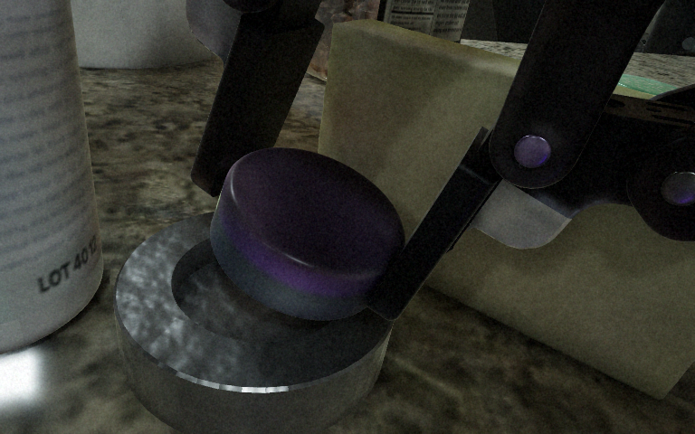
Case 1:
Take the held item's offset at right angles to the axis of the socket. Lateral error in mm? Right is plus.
7.5 mm
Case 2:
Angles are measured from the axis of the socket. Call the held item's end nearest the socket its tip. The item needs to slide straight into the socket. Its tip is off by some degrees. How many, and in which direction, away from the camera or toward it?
7 degrees, away from the camera.
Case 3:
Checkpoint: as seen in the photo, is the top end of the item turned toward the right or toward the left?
right
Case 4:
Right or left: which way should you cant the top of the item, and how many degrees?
Left, 14 degrees
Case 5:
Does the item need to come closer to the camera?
No.
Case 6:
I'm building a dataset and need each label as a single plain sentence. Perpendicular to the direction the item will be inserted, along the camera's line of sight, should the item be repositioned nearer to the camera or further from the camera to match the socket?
It should be repositioned further from the camera.
